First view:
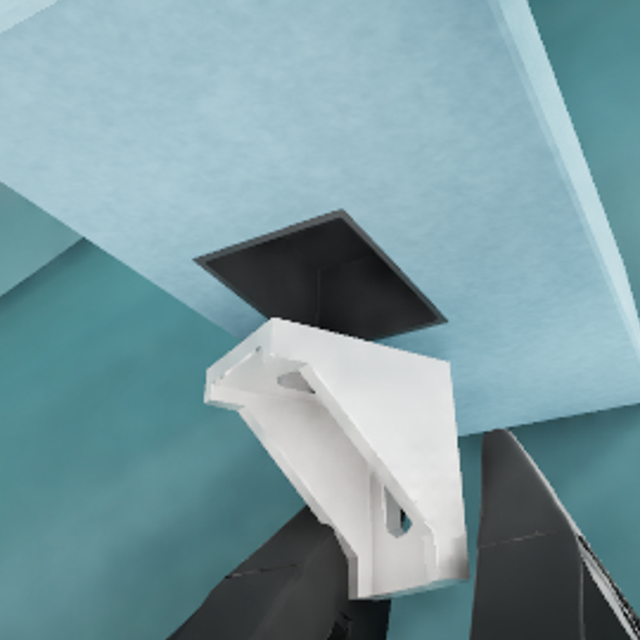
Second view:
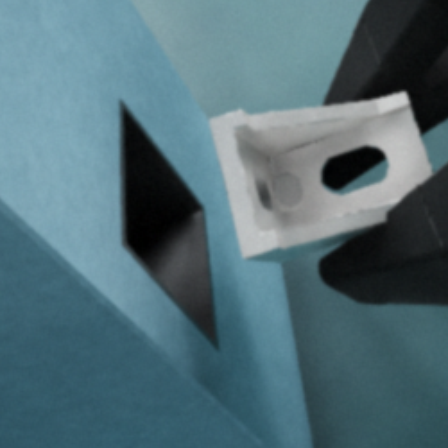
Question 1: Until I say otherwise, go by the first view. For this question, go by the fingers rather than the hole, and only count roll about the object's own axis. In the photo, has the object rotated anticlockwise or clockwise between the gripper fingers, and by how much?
It has rotated 26° anticlockwise between the fingers.
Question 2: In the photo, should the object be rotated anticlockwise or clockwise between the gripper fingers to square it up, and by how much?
It should be rotated 26° clockwise between the fingers.
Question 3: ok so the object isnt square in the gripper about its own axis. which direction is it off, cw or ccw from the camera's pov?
ccw
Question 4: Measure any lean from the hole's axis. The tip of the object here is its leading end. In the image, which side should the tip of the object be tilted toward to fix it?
Right
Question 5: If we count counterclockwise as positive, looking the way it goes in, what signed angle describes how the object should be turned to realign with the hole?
-27°
